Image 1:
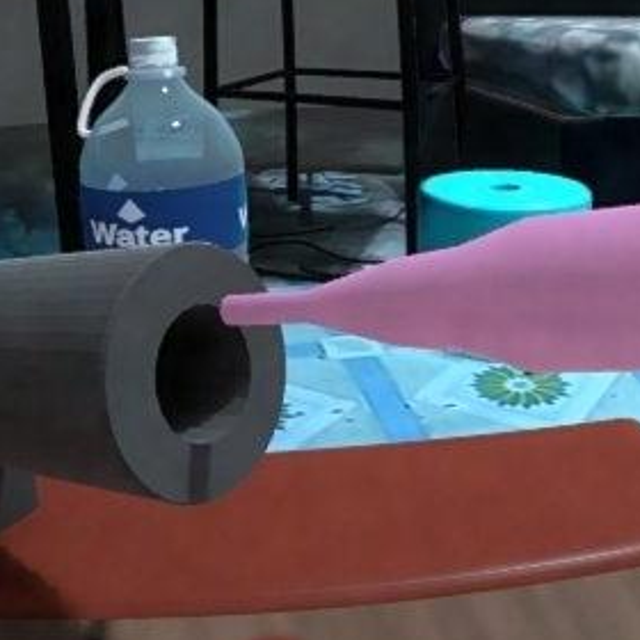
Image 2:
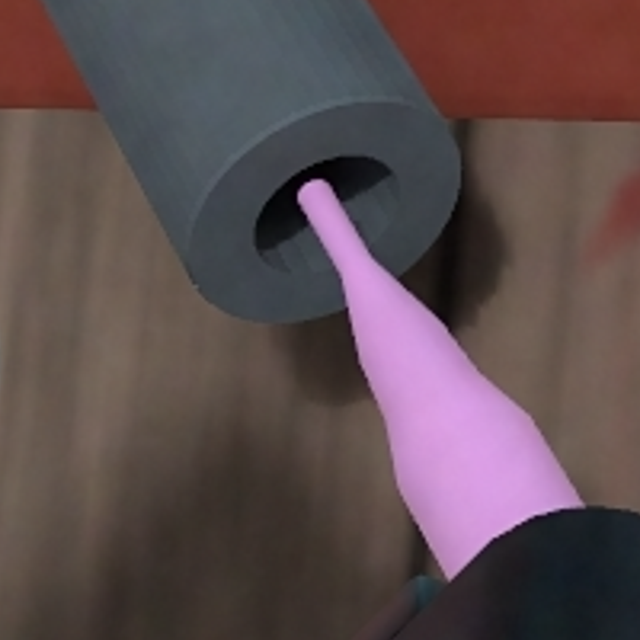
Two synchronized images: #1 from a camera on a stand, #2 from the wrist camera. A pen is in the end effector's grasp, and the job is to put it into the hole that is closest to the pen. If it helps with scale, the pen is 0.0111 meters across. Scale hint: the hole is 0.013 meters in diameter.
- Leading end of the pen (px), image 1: (230, 310)
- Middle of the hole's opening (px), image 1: (205, 374)
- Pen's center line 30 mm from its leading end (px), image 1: (536, 294)
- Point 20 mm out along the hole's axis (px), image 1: (390, 380)
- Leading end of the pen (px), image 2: (313, 192)
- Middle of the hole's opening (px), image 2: (327, 215)
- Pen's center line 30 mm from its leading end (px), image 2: (466, 456)
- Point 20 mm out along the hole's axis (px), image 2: (426, 383)
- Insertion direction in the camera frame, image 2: [-0.42, -0.66, 0.62]
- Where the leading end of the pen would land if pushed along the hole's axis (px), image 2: (302, 174)
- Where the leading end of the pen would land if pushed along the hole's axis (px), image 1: (212, 310)

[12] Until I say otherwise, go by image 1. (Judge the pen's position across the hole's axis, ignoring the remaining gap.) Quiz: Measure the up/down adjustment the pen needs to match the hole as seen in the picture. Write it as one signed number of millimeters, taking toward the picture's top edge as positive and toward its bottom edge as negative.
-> -5.9 mm

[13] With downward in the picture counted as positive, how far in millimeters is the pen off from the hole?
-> -5.9 mm

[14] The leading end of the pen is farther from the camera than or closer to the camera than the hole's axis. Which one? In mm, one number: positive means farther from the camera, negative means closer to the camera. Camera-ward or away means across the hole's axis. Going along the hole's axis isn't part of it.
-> 0.8

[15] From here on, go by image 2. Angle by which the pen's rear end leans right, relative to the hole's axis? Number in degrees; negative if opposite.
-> 0
